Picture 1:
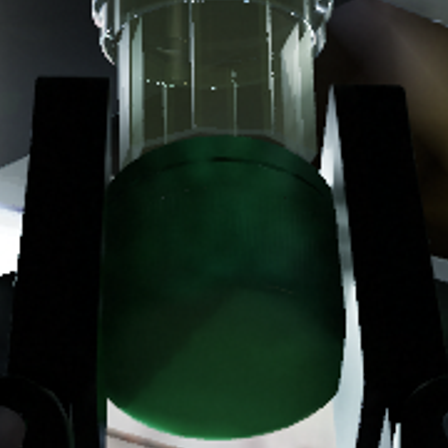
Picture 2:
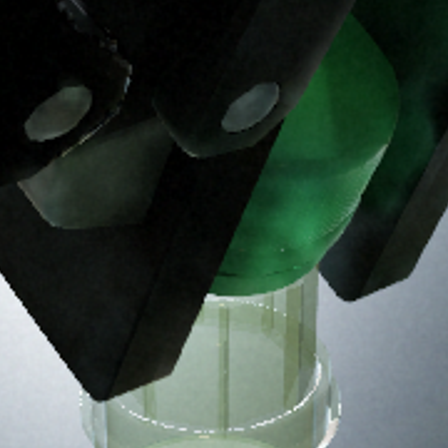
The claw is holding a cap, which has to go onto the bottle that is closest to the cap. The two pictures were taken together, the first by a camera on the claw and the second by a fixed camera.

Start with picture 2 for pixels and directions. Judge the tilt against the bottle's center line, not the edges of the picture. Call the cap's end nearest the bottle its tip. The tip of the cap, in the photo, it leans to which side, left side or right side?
left

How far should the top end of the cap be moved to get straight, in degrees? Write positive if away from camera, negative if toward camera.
+21°

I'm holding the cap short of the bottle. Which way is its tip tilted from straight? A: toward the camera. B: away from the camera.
B
